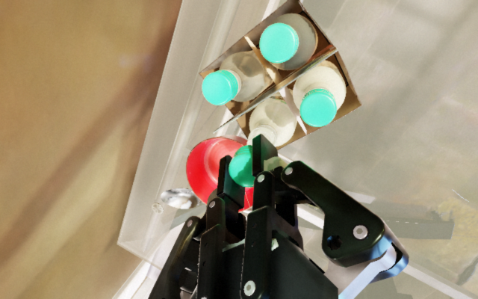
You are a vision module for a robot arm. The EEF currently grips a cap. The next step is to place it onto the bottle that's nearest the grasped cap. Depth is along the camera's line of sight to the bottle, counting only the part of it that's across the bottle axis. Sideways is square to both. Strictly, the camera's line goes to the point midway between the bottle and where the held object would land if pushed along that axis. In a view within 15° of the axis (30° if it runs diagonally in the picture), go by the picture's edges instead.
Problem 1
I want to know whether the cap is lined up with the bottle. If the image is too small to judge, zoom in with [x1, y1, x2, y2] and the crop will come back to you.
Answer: [200, 110, 300, 210]
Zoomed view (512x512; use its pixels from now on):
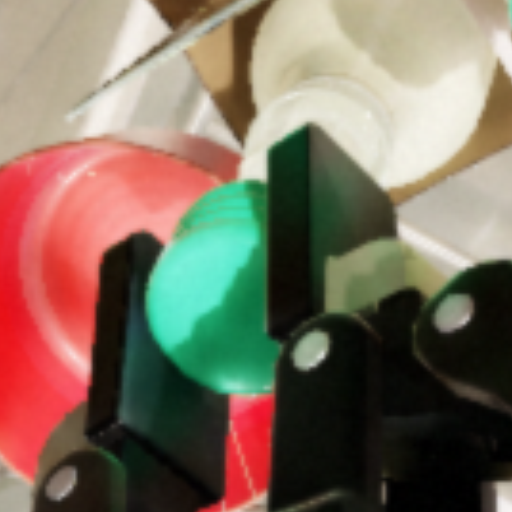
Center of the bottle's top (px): (295, 196)
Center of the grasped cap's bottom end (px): (261, 258)
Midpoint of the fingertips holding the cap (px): (250, 230)
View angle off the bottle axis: 25°
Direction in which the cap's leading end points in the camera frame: [0.23, -0.42, 0.88]
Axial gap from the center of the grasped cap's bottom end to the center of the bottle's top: 25 mm
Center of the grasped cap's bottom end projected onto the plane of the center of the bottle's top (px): (297, 196)

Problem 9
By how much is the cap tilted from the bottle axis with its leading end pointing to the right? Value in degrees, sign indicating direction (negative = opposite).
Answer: -4
